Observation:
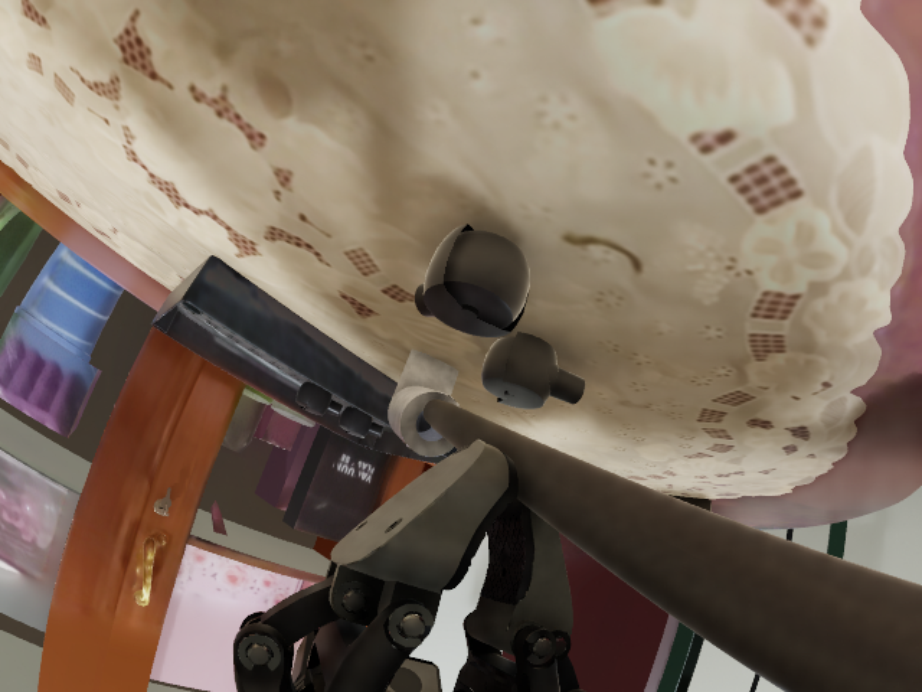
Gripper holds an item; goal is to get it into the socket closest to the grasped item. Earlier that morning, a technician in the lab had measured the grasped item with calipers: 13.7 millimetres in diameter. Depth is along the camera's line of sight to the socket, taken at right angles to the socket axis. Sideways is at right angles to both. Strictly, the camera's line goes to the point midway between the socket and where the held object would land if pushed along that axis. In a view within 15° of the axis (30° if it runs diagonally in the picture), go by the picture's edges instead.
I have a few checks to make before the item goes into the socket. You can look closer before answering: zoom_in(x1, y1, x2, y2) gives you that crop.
zoom_in(360, 330, 510, 480)
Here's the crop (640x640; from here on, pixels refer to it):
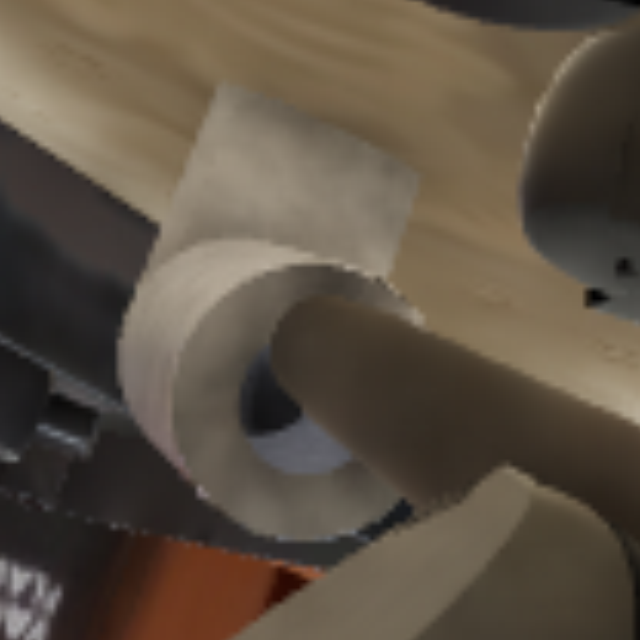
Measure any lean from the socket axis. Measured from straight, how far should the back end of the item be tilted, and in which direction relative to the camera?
3°, away from the camera
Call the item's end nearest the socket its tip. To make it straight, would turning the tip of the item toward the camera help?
Yes
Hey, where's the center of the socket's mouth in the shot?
(310, 402)
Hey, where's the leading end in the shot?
(324, 350)
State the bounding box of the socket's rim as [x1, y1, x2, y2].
[238, 330, 380, 473]
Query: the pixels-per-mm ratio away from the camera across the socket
8.5
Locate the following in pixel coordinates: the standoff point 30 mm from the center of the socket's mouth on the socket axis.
(381, 446)
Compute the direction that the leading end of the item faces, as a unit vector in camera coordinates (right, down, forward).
[-0.24, 0.03, 0.97]
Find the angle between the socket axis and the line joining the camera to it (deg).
16°
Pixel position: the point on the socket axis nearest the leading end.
(314, 405)
